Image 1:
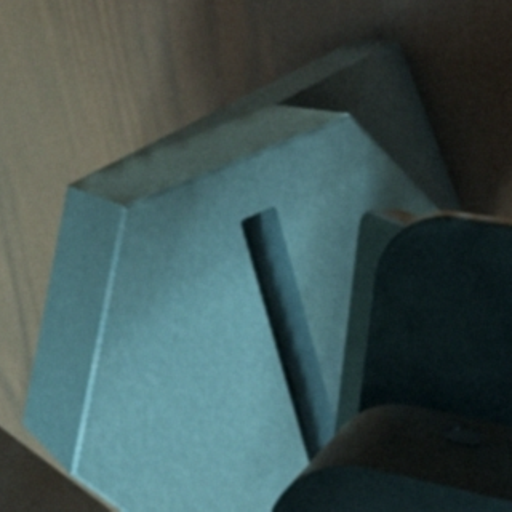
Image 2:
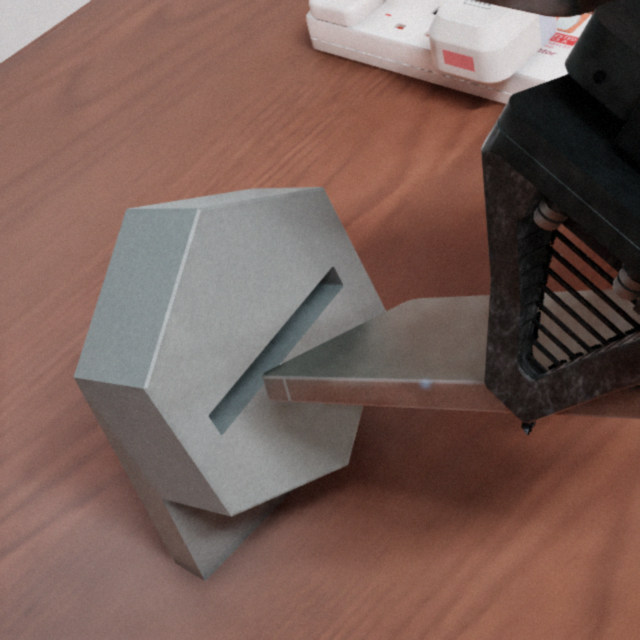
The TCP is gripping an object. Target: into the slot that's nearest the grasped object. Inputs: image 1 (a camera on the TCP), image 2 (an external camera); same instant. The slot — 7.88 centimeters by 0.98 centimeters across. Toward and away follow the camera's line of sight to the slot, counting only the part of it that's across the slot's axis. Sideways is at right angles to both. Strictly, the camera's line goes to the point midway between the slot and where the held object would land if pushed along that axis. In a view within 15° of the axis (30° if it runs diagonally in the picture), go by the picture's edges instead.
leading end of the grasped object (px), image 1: [356, 376]
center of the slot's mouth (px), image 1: [299, 362]
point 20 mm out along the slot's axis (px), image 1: [344, 385]
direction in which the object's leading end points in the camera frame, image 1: [-0.34, -0.20, 0.92]
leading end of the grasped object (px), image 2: [341, 346]
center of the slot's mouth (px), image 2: [279, 346]
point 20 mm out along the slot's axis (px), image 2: [321, 351]
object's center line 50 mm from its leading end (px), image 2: [453, 345]
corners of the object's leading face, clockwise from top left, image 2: [258, 374], [408, 299], [414, 321], [265, 399]
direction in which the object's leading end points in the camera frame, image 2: [-0.68, 0.02, 0.74]
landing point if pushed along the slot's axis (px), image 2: [286, 340]
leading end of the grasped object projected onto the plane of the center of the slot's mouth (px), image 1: [297, 347]
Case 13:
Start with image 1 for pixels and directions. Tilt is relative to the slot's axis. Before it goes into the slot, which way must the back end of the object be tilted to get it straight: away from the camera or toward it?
The back end must be tilted 4.1° away from the camera.
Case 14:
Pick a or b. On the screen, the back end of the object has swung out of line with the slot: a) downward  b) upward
a
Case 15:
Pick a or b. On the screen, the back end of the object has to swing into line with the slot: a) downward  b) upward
b
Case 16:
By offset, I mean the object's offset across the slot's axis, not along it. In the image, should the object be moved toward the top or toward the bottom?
Bottom
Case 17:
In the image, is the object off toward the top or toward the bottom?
Top
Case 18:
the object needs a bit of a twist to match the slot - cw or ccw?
ccw
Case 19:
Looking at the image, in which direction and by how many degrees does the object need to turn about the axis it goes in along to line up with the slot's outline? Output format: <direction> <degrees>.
counterclockwise 21.9
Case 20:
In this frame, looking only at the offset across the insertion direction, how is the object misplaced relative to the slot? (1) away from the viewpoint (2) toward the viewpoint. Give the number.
2
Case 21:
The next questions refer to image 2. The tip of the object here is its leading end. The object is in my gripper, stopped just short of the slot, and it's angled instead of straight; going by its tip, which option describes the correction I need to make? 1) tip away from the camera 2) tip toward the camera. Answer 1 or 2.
2
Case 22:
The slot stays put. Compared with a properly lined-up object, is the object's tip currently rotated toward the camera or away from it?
The tip is rotated 5.5° away from the camera.
